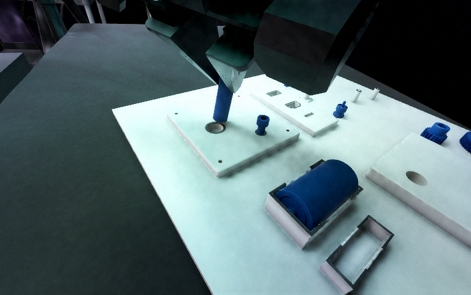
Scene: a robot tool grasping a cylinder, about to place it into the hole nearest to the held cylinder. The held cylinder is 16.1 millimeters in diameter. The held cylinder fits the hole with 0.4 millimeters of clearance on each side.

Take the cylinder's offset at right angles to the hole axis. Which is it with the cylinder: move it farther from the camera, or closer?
Move it closer to the camera, 9.9 mm.
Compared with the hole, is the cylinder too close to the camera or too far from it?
Too far
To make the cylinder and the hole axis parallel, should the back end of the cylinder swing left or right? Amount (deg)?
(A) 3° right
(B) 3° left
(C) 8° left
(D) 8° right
C
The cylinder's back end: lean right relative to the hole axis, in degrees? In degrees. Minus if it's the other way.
+8
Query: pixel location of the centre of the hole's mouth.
[215, 127]
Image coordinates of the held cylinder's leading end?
[220, 118]
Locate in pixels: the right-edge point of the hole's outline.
[223, 127]
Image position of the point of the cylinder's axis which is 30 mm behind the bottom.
[225, 93]
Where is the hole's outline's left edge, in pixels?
[207, 127]
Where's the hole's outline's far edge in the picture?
[215, 122]
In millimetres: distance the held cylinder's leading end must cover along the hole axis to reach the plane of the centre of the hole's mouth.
4.7 mm
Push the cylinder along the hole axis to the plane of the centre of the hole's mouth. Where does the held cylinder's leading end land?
[219, 122]
